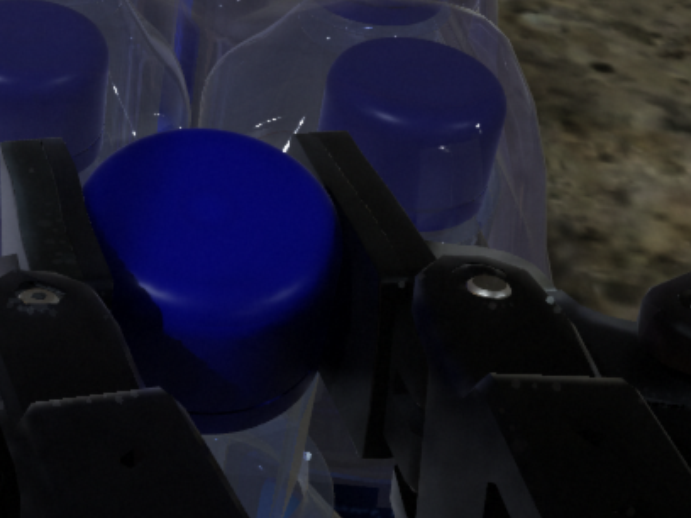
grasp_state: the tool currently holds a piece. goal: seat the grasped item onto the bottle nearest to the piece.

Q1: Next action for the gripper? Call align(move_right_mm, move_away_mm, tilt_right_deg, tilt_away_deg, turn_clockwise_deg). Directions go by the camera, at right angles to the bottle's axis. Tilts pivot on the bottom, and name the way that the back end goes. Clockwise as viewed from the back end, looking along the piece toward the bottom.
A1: align(3.3, 0.3, 1, 9, 0)

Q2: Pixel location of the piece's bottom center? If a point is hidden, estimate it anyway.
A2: (195, 328)

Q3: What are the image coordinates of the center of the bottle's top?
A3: (218, 367)

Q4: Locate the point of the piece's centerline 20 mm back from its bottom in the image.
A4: (208, 211)

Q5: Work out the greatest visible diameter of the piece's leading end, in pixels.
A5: 254 px

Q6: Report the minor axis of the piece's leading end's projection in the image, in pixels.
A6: 200 px

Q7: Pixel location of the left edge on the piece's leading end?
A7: (71, 308)

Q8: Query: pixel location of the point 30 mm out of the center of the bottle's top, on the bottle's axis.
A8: (248, 162)

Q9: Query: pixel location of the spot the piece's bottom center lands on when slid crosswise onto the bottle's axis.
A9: (223, 331)

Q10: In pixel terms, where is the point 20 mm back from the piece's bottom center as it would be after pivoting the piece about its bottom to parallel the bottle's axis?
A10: (213, 191)
